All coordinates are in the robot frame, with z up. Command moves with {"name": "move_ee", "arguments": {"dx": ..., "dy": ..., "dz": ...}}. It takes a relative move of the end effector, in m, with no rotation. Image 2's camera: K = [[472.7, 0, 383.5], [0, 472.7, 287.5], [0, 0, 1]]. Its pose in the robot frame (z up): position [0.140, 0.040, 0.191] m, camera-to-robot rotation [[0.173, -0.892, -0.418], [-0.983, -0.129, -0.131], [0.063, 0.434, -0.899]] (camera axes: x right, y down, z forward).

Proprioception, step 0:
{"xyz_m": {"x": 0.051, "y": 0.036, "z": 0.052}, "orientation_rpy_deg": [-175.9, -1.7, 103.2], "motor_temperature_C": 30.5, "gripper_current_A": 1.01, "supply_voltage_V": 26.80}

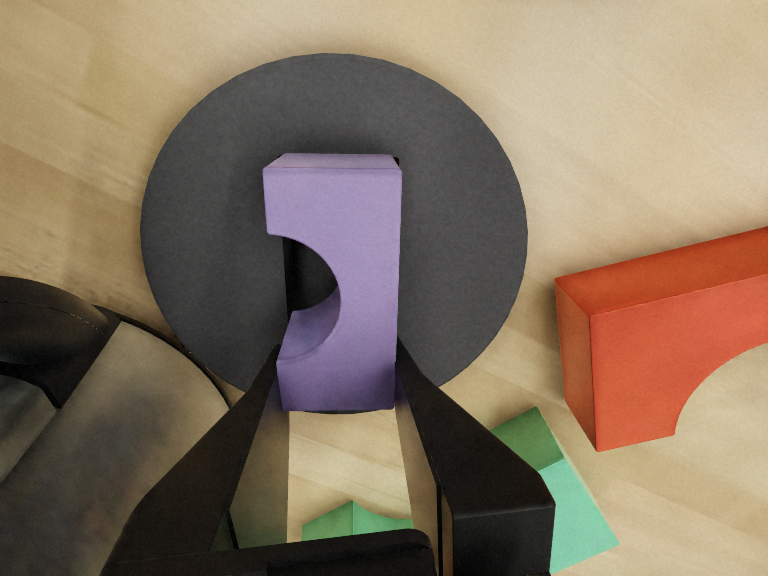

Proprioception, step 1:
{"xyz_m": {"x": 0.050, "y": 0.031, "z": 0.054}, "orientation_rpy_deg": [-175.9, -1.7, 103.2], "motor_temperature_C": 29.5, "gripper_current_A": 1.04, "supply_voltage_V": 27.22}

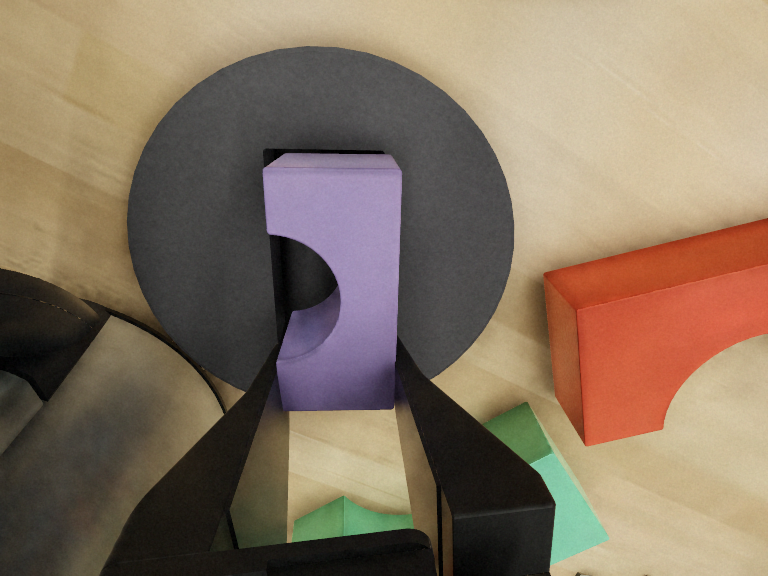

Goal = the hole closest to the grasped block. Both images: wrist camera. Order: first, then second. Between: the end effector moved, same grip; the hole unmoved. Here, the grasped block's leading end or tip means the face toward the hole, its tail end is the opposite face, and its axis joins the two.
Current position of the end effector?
{"x": 0.050, "y": 0.031, "z": 0.054}

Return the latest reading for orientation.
[-175.9, -1.7, 103.2]

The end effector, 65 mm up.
{"name": "move_ee", "arguments": {"dx": 0.000, "dy": 0.000, "dz": 0.065}}
